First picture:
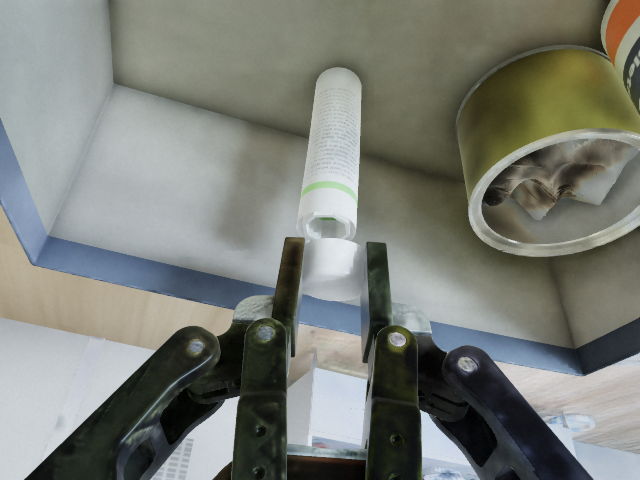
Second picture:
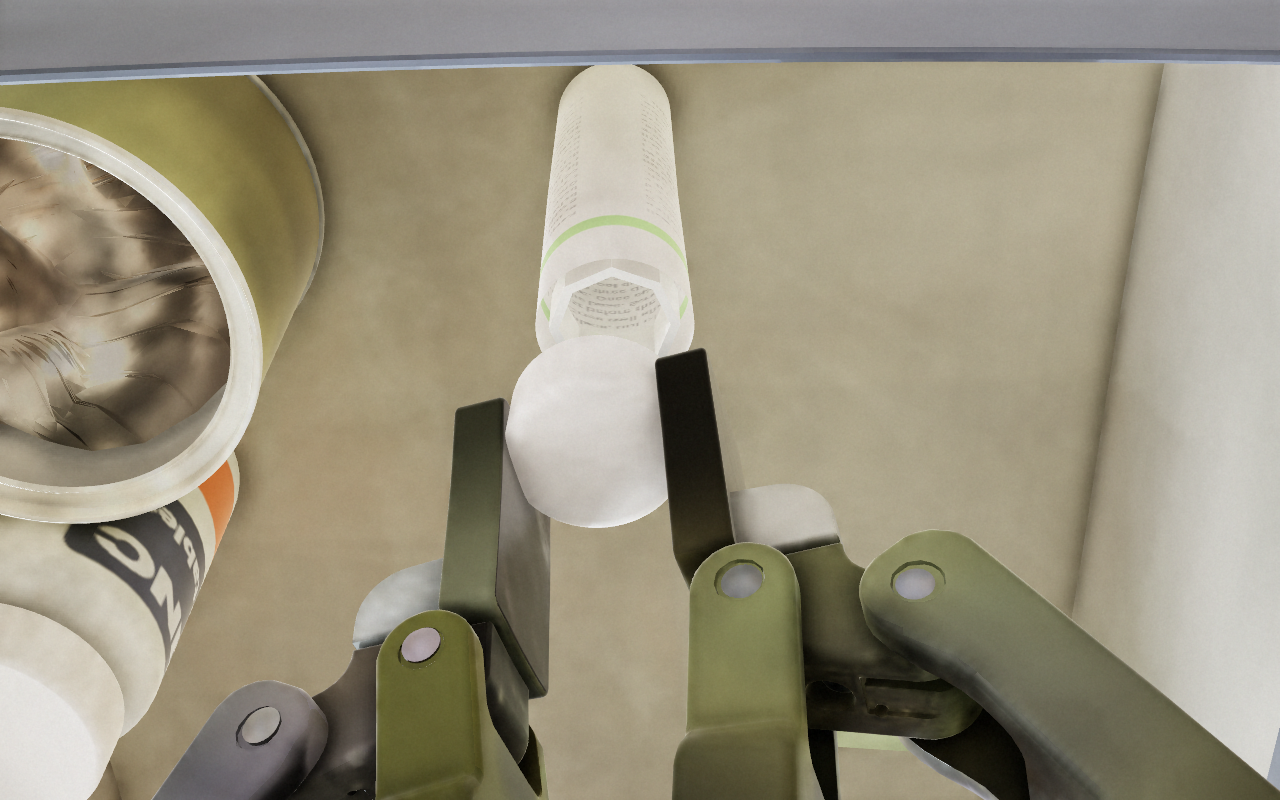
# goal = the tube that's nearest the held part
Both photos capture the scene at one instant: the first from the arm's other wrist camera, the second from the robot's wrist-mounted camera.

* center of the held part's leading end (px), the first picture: [334, 254]
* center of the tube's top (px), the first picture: [326, 229]
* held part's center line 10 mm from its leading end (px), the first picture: [332, 278]
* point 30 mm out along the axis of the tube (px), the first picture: [320, 295]
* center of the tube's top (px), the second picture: [614, 326]
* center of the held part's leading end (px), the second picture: [598, 410]
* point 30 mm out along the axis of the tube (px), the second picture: [613, 436]
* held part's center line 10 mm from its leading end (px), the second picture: [596, 443]
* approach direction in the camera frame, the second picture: [-0.01, -0.52, 0.85]
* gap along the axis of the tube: 15.0 mm
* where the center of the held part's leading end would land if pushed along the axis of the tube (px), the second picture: [599, 358]
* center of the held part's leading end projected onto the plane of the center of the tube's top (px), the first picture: [336, 223]
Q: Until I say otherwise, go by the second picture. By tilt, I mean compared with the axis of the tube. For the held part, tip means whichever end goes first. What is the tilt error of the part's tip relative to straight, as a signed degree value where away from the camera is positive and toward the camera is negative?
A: +5°
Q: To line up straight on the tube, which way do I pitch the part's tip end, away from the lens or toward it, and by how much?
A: Toward the lens, 5°
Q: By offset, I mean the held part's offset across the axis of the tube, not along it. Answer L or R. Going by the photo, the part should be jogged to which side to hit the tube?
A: R
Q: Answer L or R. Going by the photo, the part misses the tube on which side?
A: L
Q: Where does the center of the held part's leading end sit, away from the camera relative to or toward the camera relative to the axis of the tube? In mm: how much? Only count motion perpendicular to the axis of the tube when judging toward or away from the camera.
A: away, 5.5 mm
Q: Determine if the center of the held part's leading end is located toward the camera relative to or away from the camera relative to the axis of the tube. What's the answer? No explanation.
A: away
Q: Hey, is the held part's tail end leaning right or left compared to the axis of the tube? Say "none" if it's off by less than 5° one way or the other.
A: none
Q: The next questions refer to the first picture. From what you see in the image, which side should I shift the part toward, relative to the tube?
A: The left
